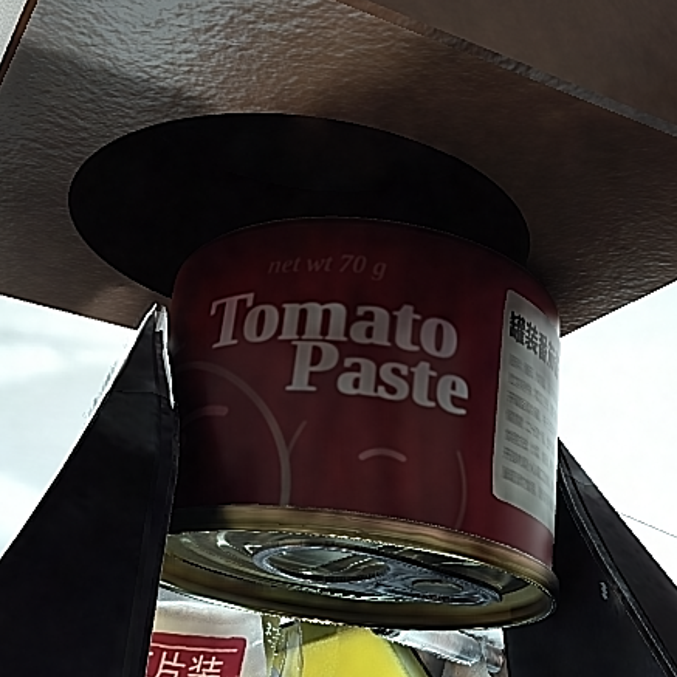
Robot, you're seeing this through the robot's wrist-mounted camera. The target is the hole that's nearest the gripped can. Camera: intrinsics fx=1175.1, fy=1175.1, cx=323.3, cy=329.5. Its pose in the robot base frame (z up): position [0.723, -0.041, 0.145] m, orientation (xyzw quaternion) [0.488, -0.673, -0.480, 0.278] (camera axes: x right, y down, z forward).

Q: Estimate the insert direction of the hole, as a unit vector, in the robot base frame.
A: [0.00, 0.00, -1.00]
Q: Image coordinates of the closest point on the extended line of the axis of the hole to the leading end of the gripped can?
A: (297, 246)
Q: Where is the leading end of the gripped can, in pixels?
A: (365, 306)
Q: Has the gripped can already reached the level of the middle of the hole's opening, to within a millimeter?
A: Yes
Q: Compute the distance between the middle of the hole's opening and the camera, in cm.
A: 14.6 cm
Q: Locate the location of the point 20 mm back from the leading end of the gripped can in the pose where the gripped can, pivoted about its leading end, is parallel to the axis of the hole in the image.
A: (353, 446)
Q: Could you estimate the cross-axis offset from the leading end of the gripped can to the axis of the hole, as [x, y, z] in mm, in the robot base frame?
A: [18.7, 2.2, 0.0]
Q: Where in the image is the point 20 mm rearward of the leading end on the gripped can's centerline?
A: (350, 445)
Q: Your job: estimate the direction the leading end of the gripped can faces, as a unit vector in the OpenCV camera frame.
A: [0.11, -0.91, 0.40]
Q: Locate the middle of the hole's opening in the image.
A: (298, 240)
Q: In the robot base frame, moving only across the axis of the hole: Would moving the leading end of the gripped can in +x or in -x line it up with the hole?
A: +x
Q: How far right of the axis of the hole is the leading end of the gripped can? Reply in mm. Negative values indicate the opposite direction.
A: 9.6
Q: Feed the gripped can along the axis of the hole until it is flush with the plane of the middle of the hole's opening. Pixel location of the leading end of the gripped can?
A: (366, 301)
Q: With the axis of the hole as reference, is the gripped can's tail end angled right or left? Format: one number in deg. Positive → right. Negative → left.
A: -1
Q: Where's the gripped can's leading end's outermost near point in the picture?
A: (381, 214)
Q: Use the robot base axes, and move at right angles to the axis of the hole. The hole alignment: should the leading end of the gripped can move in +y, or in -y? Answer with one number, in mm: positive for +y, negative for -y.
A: 2.2
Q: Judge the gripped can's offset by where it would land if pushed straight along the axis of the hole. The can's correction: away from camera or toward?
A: Toward the camera.
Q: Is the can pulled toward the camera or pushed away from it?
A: pushed
